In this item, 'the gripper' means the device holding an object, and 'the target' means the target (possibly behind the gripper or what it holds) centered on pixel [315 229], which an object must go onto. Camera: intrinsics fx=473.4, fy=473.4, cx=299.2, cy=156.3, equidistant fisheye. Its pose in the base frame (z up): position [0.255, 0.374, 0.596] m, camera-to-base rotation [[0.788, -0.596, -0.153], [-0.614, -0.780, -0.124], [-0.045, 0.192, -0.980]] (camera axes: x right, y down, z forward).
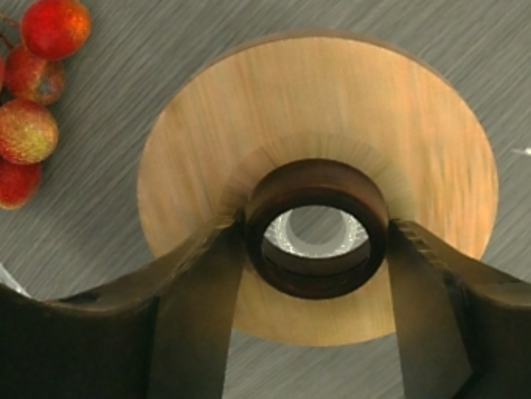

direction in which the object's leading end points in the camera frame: [0.05, -0.44, 0.90]
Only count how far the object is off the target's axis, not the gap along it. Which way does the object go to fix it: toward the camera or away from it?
Away from the camera, 18.8 mm.
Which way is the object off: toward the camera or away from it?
Toward the camera, 18.8 mm.
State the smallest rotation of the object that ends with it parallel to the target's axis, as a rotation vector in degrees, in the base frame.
[-12, 9, 0]
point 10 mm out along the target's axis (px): (315,238)
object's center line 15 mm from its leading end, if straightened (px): (316,217)
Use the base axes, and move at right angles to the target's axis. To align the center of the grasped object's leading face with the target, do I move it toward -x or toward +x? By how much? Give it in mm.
12.0 mm -x
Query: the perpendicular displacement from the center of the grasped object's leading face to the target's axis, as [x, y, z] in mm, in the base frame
[-12.0, -14.5, 0.0]
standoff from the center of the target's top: 25.3 mm
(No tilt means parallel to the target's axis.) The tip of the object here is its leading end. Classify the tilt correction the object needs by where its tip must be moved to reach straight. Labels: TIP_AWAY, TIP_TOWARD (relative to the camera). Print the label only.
TIP_AWAY
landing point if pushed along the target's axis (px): (317,185)
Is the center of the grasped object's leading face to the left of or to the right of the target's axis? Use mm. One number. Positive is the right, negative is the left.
0.2
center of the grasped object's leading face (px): (317,203)
